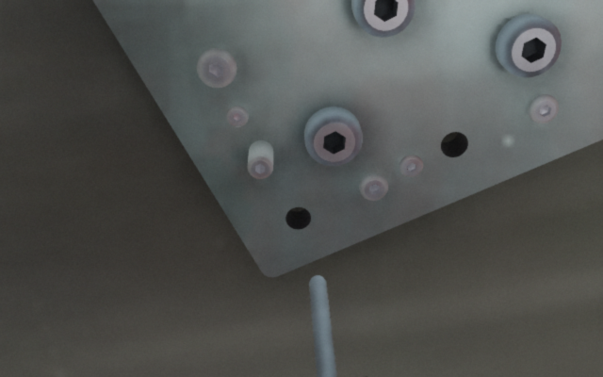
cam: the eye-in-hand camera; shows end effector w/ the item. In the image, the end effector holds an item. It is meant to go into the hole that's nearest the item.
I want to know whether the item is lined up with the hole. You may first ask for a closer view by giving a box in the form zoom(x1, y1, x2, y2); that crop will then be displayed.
zoom(150, 107, 420, 377)
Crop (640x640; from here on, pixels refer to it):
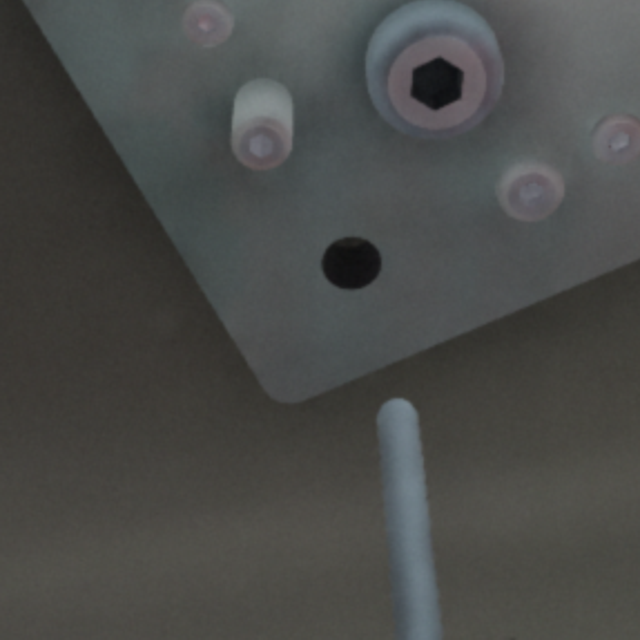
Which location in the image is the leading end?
[396, 413]
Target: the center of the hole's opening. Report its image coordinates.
[351, 263]
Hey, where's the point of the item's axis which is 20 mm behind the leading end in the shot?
[413, 578]
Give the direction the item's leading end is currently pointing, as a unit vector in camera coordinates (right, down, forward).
[-0.04, -0.46, 0.89]
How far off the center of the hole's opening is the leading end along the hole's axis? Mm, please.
30.3 mm
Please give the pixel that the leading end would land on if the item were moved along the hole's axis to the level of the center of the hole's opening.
[380, 240]
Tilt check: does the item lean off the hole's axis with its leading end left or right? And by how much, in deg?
0 degrees
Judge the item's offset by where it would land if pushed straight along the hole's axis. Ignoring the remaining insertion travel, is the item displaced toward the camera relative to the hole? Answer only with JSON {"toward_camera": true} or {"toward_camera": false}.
{"toward_camera": true}
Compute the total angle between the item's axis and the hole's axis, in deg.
1 degree
